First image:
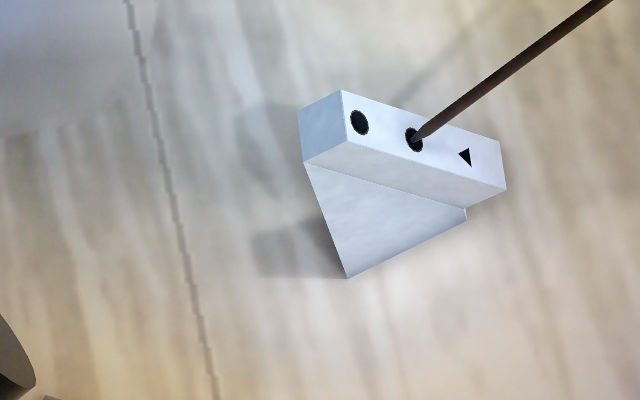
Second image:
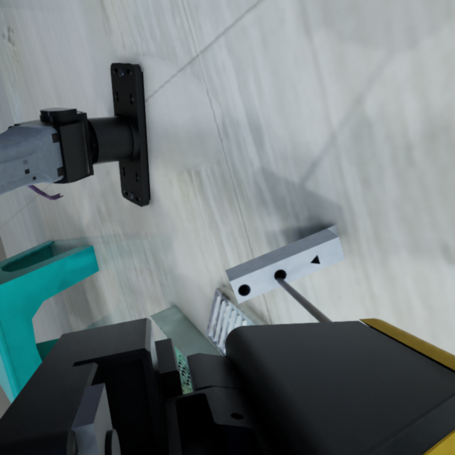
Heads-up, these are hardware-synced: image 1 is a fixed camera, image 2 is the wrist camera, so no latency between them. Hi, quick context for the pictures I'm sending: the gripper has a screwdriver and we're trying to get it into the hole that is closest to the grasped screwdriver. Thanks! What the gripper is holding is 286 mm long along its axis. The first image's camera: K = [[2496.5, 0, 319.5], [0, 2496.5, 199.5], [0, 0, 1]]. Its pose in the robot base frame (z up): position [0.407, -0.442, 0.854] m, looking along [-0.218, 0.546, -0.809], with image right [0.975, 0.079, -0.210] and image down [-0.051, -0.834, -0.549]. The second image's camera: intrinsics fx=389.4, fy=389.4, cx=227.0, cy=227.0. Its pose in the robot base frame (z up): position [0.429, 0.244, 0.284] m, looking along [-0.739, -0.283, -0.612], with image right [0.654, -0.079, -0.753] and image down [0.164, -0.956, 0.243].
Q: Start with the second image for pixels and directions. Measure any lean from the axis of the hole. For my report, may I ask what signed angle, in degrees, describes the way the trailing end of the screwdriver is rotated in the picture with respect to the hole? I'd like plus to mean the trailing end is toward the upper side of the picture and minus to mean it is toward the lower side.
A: +11°
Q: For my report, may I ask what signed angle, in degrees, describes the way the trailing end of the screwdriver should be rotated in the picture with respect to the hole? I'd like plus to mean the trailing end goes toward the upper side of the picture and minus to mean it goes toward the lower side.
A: -11°
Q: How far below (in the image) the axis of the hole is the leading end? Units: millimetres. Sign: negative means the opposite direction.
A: 3
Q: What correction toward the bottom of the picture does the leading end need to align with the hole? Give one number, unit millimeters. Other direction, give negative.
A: -3
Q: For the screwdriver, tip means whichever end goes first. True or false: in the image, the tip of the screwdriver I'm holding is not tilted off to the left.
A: True
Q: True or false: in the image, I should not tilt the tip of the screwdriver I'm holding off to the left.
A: False
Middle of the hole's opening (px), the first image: [414, 139]
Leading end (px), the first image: [410, 142]
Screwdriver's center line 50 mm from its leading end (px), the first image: [503, 73]
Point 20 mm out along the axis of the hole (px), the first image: [452, 121]
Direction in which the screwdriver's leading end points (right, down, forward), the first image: [-0.69, 0.51, 0.51]
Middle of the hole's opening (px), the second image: [280, 275]
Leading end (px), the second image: [277, 278]
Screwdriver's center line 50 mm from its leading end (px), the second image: [294, 293]
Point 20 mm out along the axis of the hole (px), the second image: [287, 285]
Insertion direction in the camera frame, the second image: [-0.15, -0.27, 0.95]
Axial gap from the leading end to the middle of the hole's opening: 0 mm
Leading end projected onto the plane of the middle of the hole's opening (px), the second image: [277, 278]
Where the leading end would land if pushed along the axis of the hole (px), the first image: [409, 142]
